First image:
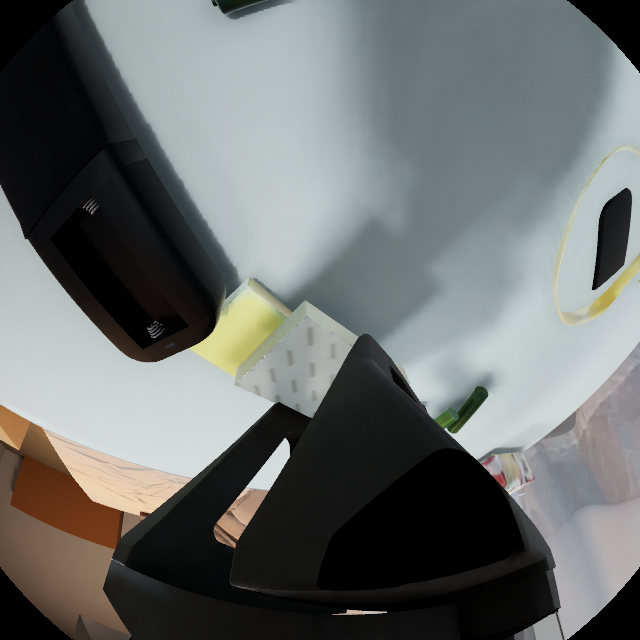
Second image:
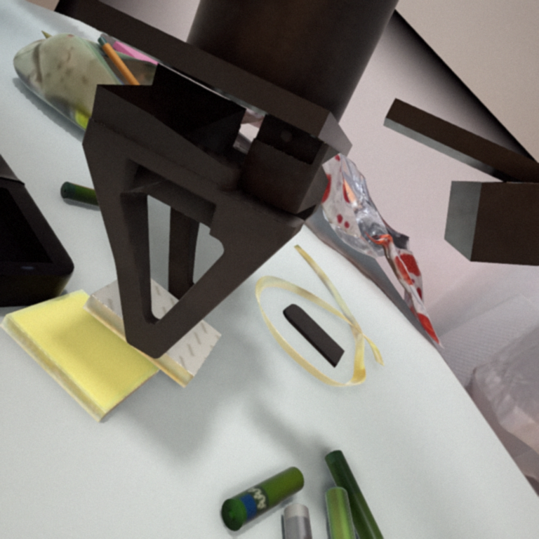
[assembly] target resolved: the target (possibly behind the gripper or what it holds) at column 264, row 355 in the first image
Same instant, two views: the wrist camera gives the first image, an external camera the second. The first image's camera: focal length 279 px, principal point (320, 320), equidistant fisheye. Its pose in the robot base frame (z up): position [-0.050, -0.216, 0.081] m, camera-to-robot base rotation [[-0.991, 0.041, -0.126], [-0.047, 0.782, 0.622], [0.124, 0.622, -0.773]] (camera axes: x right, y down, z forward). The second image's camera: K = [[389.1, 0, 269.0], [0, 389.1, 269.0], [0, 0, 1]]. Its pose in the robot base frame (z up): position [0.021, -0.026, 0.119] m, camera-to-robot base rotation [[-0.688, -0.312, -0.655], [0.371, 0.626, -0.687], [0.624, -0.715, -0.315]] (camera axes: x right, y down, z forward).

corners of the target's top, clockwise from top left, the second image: (6, 315), (82, 289), (162, 364), (105, 411)
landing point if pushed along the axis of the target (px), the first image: (320, 346)
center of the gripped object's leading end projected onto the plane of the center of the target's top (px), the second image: (140, 346)
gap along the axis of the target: 11.7 mm
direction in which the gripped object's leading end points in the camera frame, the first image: [-0.10, -0.62, 0.77]
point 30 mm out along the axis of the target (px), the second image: (131, 289)
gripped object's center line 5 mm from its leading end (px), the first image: (326, 381)

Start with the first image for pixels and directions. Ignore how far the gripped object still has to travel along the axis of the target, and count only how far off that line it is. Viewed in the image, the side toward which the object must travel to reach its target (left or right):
Left

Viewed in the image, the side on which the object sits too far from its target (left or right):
Right

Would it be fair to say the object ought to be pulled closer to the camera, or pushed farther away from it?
pushed

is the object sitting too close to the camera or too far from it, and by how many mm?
too close to the camera, 2.5 mm
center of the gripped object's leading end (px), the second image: (154, 328)
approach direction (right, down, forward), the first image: [-0.12, -0.62, 0.77]
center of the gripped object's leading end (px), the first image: (324, 370)

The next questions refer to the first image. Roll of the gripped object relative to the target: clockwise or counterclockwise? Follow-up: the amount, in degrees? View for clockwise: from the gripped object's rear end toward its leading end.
counterclockwise, 7°

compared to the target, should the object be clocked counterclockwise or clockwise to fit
clockwise
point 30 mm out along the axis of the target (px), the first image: (264, 423)
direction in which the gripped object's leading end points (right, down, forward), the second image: [-0.61, 0.72, 0.33]
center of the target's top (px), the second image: (92, 342)

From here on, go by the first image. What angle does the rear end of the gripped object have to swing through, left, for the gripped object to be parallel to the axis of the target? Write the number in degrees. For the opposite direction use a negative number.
-1

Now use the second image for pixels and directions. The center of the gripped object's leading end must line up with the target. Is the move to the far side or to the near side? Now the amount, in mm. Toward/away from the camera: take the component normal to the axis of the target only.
near side, 14.1 mm

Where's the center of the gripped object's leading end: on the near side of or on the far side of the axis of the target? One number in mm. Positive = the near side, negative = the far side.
-14.1
